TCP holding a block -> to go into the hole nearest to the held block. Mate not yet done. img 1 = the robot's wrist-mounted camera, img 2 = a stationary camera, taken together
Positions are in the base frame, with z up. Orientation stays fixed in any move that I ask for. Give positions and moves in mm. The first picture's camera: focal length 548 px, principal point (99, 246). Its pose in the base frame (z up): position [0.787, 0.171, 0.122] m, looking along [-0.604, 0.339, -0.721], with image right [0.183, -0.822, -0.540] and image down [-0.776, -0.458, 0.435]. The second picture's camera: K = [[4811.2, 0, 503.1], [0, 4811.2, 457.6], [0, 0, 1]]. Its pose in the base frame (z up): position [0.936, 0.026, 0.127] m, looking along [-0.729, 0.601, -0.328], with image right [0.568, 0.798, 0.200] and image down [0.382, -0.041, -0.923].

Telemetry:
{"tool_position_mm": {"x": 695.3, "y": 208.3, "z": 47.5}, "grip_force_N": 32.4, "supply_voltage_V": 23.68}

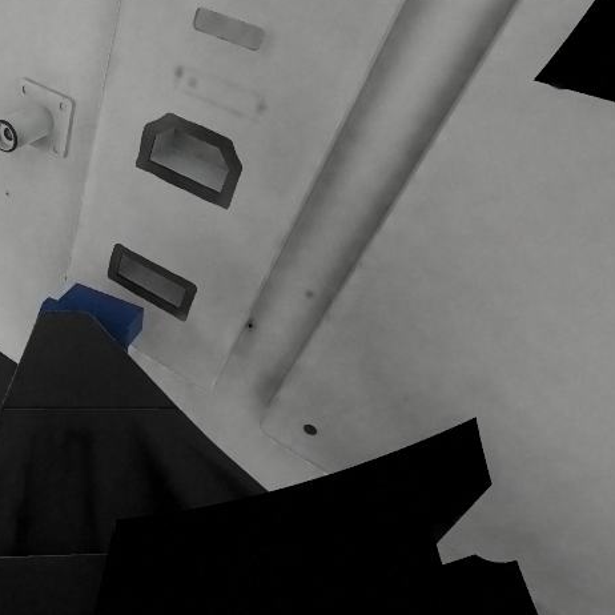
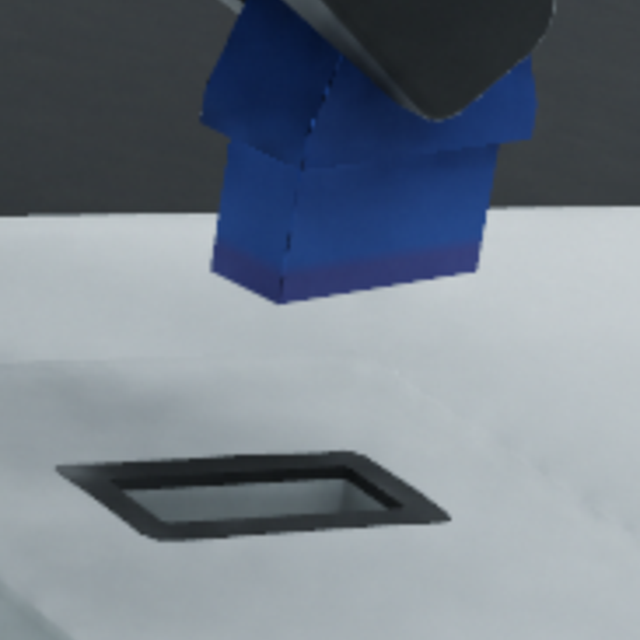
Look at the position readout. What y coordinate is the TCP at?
208.3 mm
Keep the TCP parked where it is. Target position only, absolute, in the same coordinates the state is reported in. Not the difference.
{"x": 695.3, "y": 208.3, "z": 47.5}
